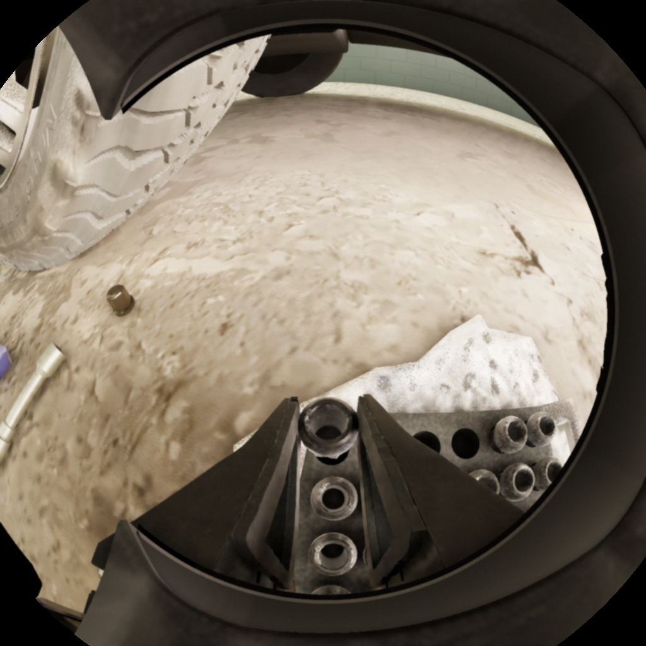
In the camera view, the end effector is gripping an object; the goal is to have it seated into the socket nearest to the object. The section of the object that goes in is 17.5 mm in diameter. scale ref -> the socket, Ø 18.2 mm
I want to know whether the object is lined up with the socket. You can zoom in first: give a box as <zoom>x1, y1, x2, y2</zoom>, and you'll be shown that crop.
<zoom>280, 400, 380, 500</zoom>
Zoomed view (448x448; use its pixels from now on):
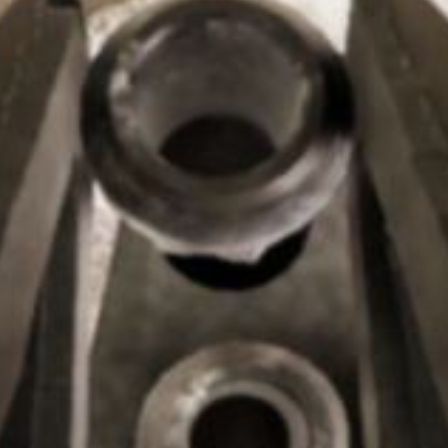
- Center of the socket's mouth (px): x=231, y=215
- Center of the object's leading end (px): x=217, y=183
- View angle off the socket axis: 11°
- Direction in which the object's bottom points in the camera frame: [0.02, 0.62, 0.78]
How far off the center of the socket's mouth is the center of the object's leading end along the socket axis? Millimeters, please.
Unclear when looking along the axis: roughly 15 to 30 mm. A look from the side would help.
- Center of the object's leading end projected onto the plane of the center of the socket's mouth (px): x=214, y=234
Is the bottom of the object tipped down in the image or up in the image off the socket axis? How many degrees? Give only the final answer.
Down, 1°
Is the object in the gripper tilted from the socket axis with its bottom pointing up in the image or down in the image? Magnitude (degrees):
Down, 1°
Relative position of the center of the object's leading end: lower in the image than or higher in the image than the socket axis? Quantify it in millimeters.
Lower, 2.3 mm
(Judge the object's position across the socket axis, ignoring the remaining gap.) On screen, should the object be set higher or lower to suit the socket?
higher
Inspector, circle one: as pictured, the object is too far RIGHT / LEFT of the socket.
Left
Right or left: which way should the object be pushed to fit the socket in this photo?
It should be pushed to the right.
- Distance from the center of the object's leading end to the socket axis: 3.1 mm
